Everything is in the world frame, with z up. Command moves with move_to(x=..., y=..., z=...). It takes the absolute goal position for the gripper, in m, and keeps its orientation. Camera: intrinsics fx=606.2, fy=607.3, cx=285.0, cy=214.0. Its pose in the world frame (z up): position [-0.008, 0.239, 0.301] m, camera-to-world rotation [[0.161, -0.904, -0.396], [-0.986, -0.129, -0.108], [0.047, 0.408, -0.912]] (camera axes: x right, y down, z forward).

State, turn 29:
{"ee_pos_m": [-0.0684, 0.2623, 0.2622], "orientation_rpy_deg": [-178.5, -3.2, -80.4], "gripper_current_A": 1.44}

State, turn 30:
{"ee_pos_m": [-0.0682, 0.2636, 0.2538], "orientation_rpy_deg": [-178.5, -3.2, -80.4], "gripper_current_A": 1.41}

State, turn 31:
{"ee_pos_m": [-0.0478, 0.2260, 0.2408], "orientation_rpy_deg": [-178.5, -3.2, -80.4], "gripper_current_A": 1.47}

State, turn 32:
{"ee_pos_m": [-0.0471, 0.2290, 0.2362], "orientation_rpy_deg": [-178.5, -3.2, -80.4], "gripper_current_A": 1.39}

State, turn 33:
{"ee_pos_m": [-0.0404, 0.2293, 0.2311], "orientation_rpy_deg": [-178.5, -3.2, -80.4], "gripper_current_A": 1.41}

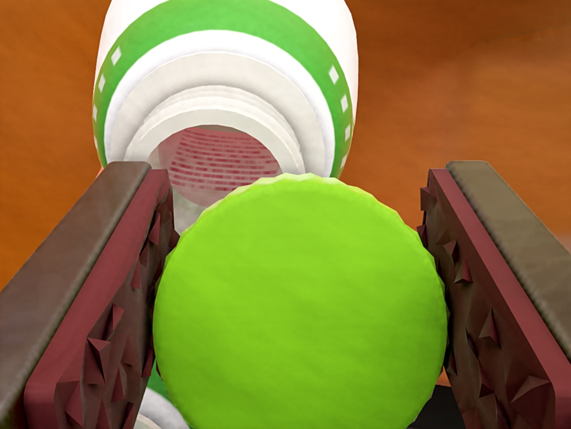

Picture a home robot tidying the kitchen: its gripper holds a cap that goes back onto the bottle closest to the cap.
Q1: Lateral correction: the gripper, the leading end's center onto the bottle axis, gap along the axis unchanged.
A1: move_to(x=-0.0335, y=0.2416, z=0.2311)

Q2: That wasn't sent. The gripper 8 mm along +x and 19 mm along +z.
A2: move_to(x=-0.0324, y=0.2293, z=0.2501)

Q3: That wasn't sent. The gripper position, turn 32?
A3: [-0.0471, 0.2290, 0.2362]
